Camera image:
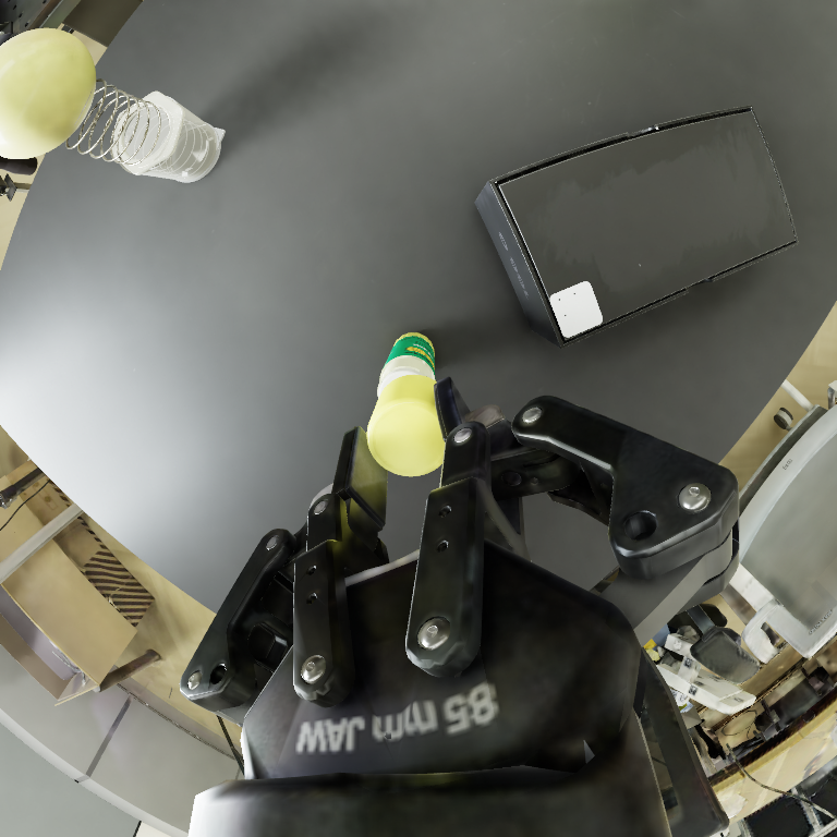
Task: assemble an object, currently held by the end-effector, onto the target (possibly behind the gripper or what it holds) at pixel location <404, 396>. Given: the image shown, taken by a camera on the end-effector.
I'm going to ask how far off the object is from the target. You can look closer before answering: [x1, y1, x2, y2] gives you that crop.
[350, 330, 490, 470]
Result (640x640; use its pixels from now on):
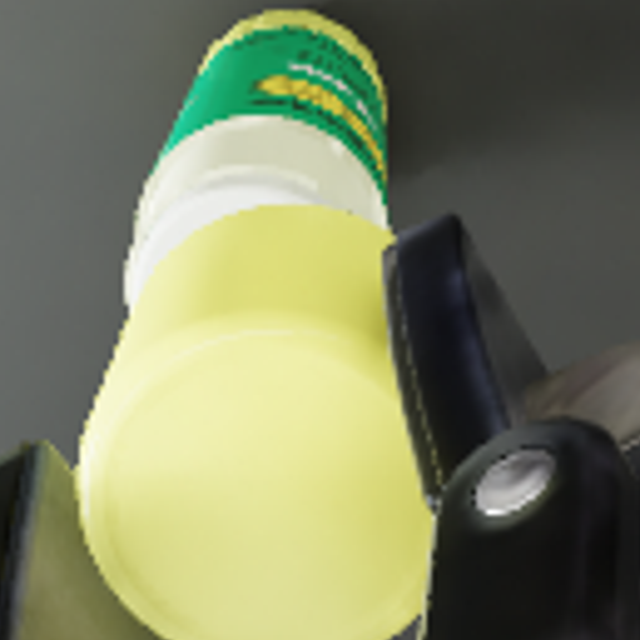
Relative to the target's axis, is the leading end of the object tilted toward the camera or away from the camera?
Toward
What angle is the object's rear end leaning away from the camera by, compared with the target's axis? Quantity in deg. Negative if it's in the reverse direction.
3
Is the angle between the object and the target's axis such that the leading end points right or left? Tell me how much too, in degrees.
Right, 1°
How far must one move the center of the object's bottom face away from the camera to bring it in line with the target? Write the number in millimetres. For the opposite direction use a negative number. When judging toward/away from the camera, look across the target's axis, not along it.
3.2
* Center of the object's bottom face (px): [293, 367]
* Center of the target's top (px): [249, 302]
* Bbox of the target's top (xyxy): [132, 186, 367, 414]
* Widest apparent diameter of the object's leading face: 341 px
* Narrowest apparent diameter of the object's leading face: 318 px
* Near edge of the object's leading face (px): [320, 204]
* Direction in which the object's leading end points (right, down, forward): [0.05, -0.38, 0.92]
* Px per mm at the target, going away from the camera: 9.3
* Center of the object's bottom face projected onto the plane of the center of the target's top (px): [303, 280]
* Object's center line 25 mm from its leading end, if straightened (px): [282, 469]
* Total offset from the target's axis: 6.1 mm
